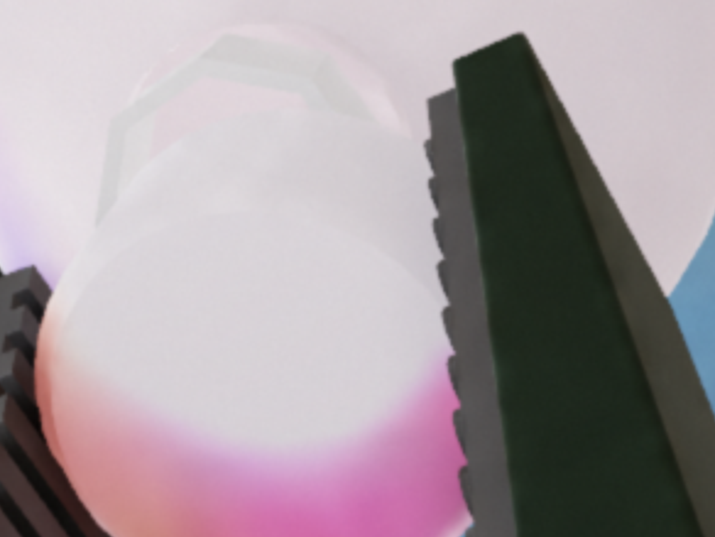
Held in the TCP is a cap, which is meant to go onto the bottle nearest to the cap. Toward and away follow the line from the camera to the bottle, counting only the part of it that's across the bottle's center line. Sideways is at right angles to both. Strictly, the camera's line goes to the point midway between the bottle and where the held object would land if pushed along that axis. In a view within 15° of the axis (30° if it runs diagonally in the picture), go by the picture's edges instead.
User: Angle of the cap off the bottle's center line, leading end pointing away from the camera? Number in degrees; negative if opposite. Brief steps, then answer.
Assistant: Leading end at (302, 306)
10 mm back along its center line: (278, 366)
If it were straight, that would be at (280, 354)
The difference has a component of 11.5 px further from the camera
At about 16.04 px/mm, that's 11.5 / 16.04 = 0.7 mm
Its tail end leans asin(0.7 / 10) = 4° that way, so its leading end points nearer to the camera
=> -4
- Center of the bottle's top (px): (234, 199)
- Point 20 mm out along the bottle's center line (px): (186, 268)
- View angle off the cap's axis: 22°
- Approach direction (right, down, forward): [0.20, -0.10, 0.97]
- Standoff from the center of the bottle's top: 24.9 mm
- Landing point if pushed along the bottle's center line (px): (344, 213)
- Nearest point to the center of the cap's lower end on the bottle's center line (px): (172, 288)
